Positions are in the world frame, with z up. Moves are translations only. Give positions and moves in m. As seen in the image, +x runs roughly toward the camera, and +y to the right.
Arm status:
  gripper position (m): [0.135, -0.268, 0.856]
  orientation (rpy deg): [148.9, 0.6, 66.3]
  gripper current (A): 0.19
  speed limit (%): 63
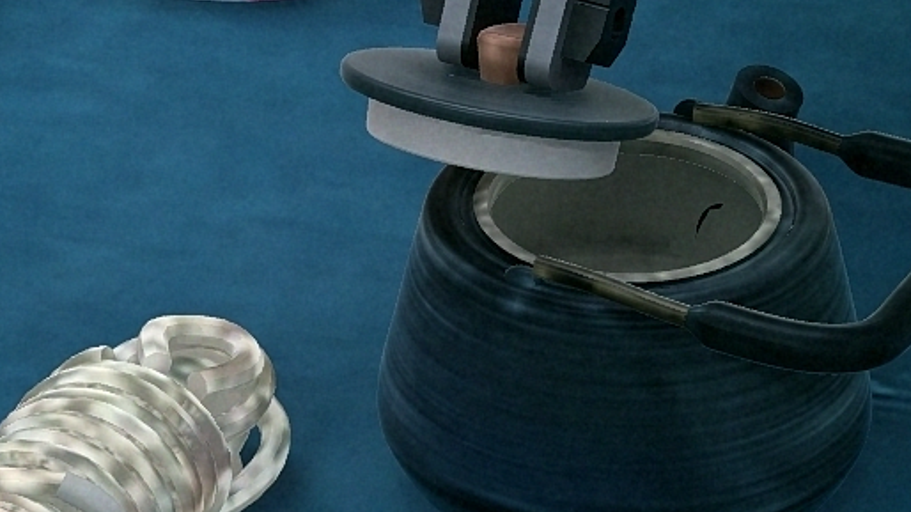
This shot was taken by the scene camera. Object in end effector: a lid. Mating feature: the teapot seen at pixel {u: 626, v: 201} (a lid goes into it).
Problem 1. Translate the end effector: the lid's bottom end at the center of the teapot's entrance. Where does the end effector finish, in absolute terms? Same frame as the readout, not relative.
[0.131, -0.242, 0.842]
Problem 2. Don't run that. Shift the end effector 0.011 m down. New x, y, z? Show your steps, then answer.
Now at [0.135, -0.268, 0.856]
Move by [0.000, 0.000, -0.011]
x: 0.135 + 0.000 = 0.135
y: -0.268 + 0.000 = -0.268
z: 0.856 - 0.011 = 0.845
So: [0.135, -0.268, 0.845]
